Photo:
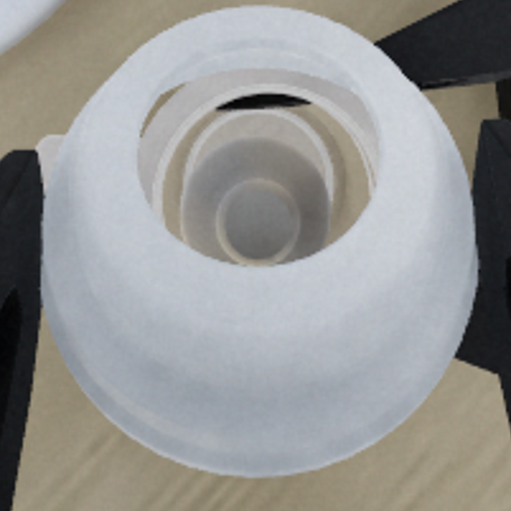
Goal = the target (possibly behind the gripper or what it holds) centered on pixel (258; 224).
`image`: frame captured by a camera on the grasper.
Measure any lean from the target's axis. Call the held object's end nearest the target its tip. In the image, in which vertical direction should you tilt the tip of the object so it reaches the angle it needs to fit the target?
Up
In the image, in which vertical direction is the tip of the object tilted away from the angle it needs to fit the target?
Down
